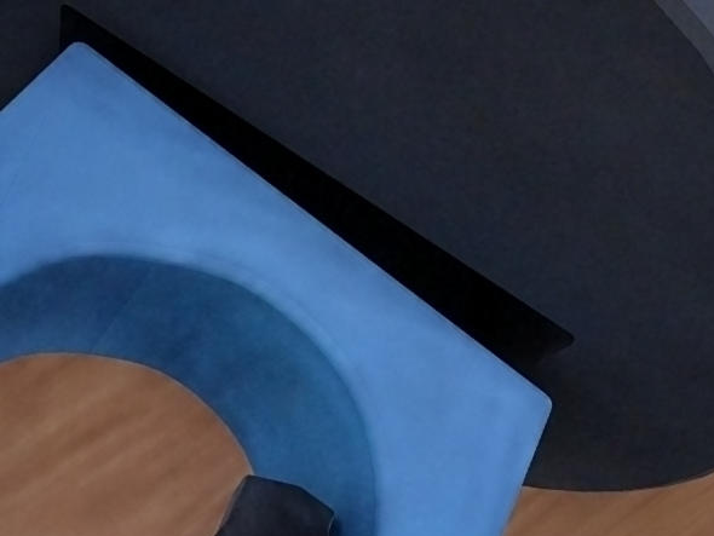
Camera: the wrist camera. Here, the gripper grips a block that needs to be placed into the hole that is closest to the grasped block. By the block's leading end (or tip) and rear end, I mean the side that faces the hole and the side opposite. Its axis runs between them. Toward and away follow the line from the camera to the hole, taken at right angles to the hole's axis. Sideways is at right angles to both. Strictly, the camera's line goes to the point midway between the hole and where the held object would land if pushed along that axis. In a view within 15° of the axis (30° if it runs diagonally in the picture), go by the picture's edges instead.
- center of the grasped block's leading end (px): (276,280)
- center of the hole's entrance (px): (290,233)
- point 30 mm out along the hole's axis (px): (145,446)
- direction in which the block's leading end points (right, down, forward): [0.41, -0.70, 0.59]
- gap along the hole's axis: 6.1 mm
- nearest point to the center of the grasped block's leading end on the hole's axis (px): (263,272)
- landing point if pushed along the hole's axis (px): (302,241)
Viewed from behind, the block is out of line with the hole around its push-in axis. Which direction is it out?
Clockwise
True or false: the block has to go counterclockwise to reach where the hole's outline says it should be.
True.
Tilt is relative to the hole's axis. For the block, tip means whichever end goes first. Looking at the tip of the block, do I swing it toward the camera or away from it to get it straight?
Toward
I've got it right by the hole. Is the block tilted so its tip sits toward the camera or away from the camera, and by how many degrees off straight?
Tip away from the camera, 8°
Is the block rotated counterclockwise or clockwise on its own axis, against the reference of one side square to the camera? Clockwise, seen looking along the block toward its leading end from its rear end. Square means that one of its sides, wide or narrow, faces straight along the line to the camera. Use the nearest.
clockwise
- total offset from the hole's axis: 1.7 mm
